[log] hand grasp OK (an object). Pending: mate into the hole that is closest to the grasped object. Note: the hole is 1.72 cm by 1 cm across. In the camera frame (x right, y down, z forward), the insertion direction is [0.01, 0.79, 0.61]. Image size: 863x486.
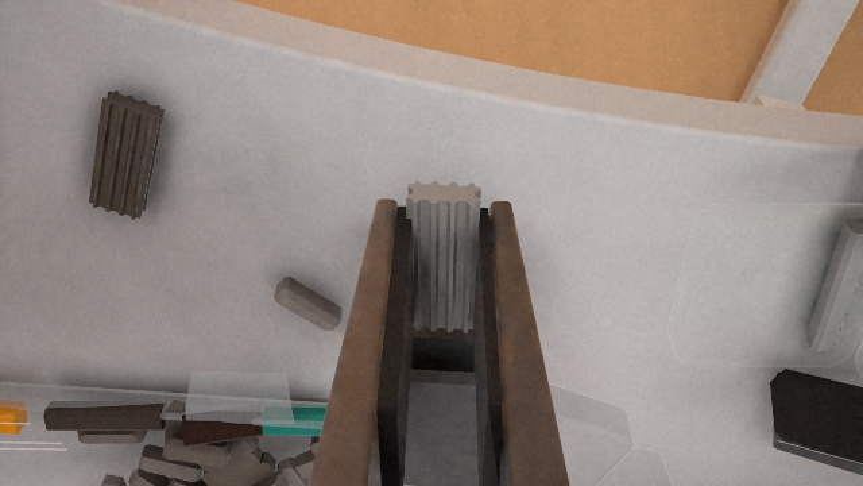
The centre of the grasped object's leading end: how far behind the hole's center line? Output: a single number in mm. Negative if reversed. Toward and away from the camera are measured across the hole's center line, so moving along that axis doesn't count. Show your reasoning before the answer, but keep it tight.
Leading end at (441, 320), hole at (442, 354)
Gap along the axis ≈ 7.3 mm
Pushed straight in, it lands at (442, 343)
Its miss has a component of 10.9 px away from the viewer
Scale that way ≈ 3.19 px/mm
Offset = 10.9 / 3.19 = 3.4 mm
=> 3.4
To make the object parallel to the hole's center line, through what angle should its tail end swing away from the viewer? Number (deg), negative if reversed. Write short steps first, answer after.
If it were straight, the object would be seen about 46° from end-on
It's seen about 42° from end-on
Its tail end leans 46 - 42 = 4° toward the viewer, so its leading end points away from the viewer
=> 4
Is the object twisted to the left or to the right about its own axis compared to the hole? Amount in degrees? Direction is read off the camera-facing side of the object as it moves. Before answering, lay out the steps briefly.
Across its leading end, its midline runs from (410, 318) to (473, 321)
Matched to the hole, that would run from (410, 318) to (473, 322)
So it's rolled about 1° to the right
=> right, 1°
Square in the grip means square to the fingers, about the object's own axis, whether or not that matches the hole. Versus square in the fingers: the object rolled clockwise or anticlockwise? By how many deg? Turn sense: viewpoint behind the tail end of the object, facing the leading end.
clockwise, 3°
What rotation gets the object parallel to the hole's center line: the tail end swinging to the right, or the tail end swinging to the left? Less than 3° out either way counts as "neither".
neither
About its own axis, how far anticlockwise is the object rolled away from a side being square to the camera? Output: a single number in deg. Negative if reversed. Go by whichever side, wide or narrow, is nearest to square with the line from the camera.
-3
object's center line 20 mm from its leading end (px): (443, 254)
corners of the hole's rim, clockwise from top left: (406, 336), (481, 340), (479, 372), (401, 368)
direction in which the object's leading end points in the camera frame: [0.00, 0.74, 0.67]
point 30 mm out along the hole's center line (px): (441, 249)
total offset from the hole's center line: 3.4 mm
